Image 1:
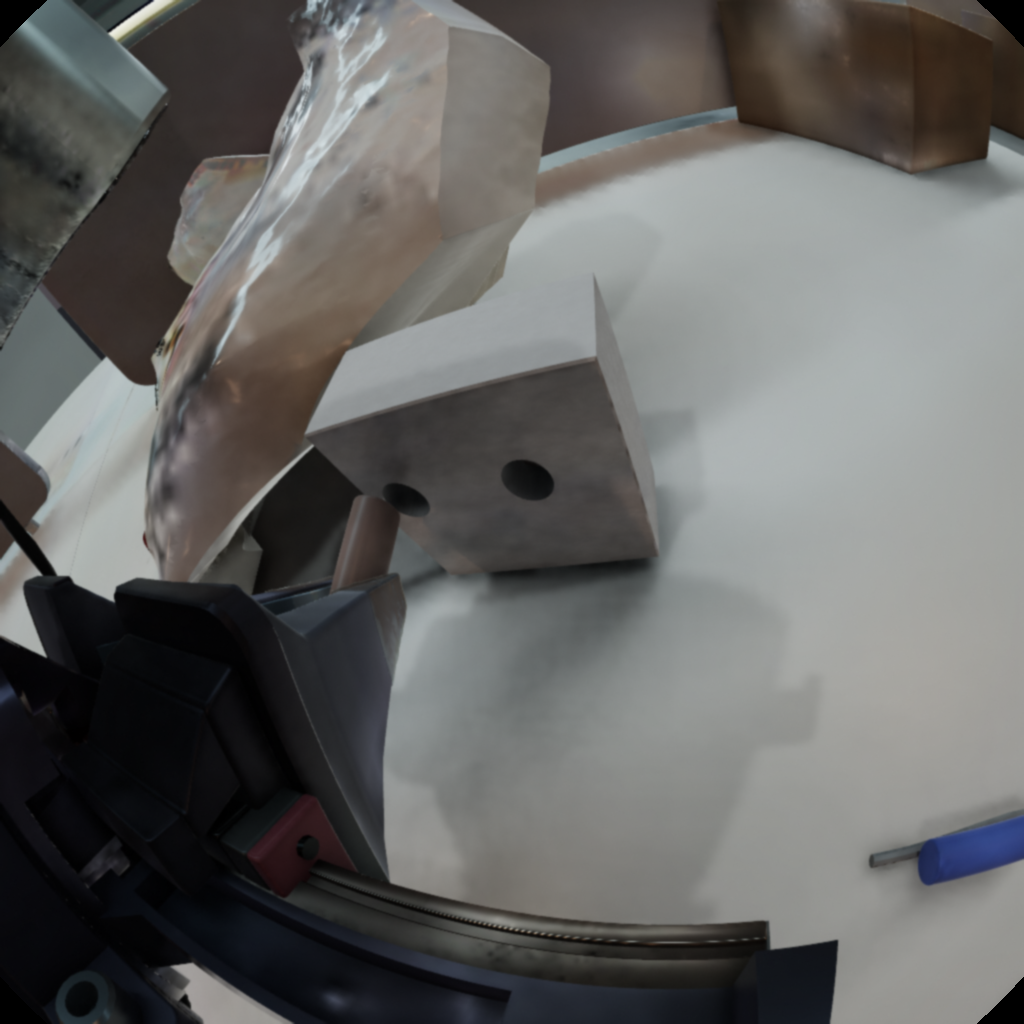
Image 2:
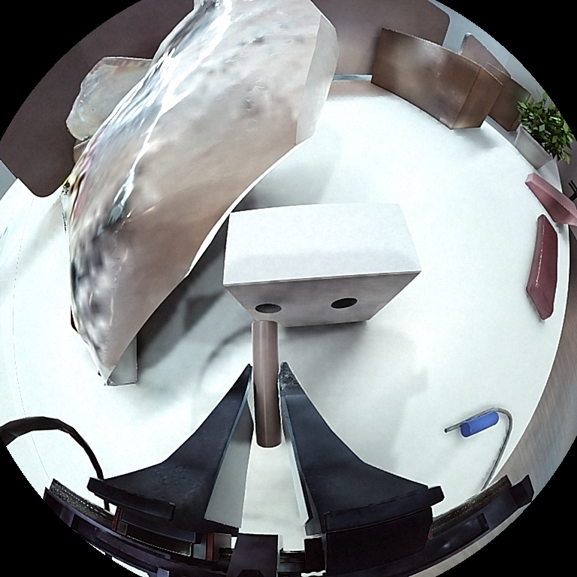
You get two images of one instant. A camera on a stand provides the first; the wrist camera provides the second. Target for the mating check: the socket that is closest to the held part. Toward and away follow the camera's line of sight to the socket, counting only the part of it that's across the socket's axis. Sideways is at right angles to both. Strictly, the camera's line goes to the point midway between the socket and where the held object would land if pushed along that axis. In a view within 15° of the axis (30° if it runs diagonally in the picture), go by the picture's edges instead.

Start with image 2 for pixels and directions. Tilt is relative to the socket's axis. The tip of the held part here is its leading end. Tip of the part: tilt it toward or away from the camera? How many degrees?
Away, 4.3°
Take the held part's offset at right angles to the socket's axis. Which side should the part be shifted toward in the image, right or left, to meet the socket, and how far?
Right, 1.8 mm
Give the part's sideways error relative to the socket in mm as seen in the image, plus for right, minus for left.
-1.8 mm
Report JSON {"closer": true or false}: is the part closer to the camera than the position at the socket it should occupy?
{"closer": true}
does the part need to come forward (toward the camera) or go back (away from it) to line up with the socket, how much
back, 10.7 mm
